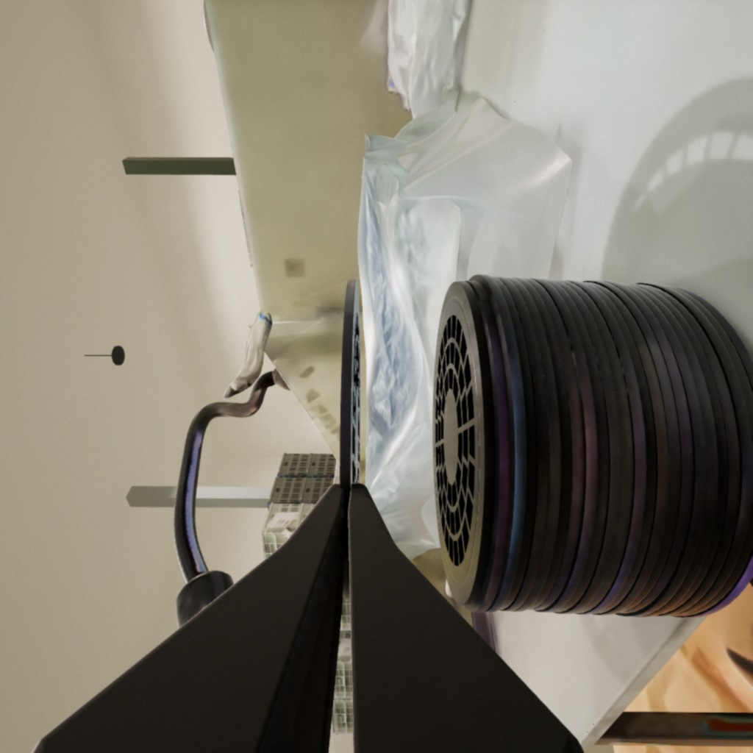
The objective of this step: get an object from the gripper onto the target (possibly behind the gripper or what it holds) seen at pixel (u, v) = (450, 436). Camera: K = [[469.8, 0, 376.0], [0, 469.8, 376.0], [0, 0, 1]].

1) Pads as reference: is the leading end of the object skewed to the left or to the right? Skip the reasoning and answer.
Right
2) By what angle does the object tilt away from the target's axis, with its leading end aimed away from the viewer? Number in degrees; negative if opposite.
+1
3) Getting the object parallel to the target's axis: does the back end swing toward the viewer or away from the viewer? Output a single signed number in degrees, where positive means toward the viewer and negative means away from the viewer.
-1
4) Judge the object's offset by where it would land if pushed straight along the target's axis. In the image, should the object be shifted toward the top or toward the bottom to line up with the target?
Toward the bottom
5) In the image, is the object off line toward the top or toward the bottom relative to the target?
Toward the top
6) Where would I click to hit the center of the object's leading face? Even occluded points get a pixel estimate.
[356, 433]
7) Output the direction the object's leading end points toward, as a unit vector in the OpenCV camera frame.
[1.00, 0.00, 0.01]
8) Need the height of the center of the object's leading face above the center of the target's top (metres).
0.0306 m
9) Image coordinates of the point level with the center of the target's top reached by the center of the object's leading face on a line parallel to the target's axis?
[449, 433]
